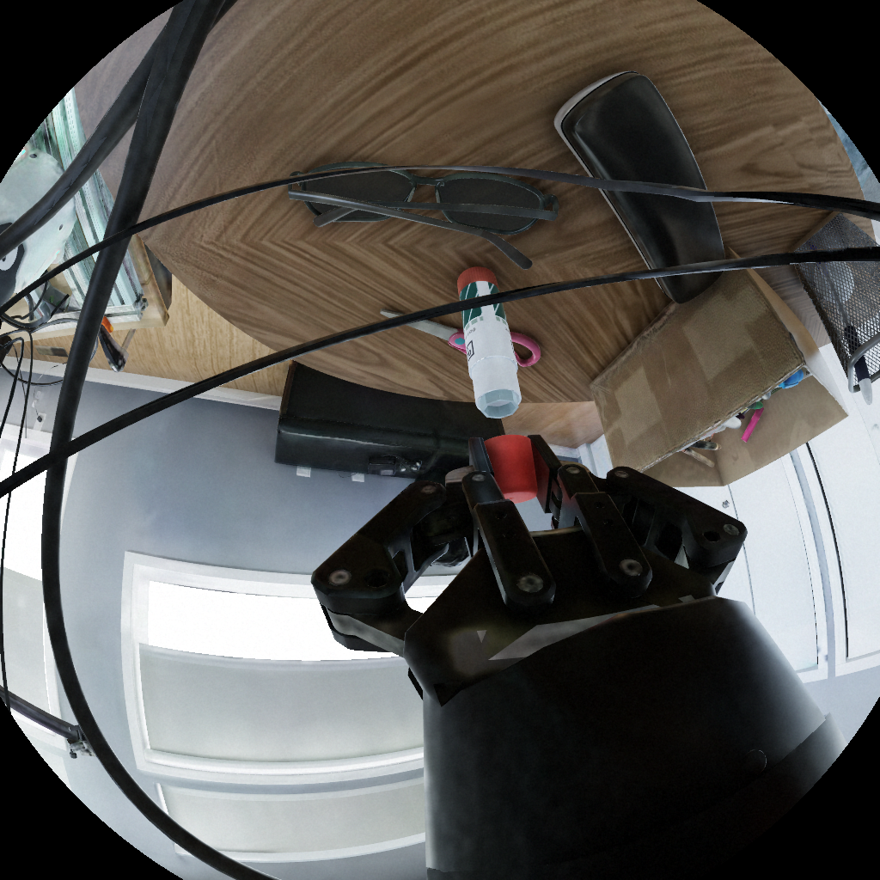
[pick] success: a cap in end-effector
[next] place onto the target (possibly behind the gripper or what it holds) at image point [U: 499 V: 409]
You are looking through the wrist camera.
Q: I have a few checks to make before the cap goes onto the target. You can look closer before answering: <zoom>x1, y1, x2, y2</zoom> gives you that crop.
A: <zoom>460, 390, 600, 530</zoom>
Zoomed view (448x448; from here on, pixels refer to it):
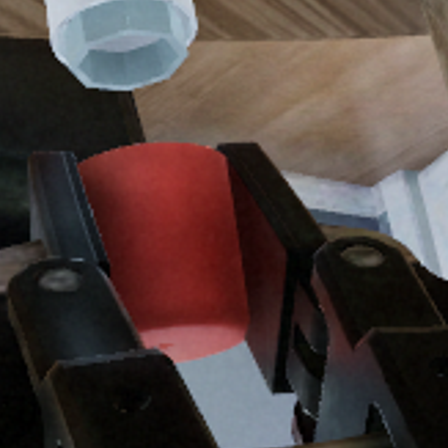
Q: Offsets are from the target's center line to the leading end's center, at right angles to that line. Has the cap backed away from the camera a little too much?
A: Yes
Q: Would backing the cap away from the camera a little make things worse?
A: Yes
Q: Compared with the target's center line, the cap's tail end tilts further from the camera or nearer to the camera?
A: Further
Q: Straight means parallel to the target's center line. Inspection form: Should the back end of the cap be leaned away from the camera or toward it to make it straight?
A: The back end should be leaned 1.9° toward the camera.
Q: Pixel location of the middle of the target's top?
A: [128, 61]
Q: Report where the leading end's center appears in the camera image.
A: [144, 178]
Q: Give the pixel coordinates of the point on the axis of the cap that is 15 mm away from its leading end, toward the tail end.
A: [156, 271]
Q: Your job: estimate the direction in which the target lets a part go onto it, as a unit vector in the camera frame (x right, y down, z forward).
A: [-0.05, -0.90, 0.44]
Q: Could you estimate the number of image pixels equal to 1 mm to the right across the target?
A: 6.4
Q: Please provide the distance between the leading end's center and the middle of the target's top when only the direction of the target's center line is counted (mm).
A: 18.4
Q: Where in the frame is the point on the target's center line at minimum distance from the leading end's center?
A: [144, 167]
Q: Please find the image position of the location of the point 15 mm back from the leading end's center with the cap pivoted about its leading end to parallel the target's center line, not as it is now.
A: [157, 270]
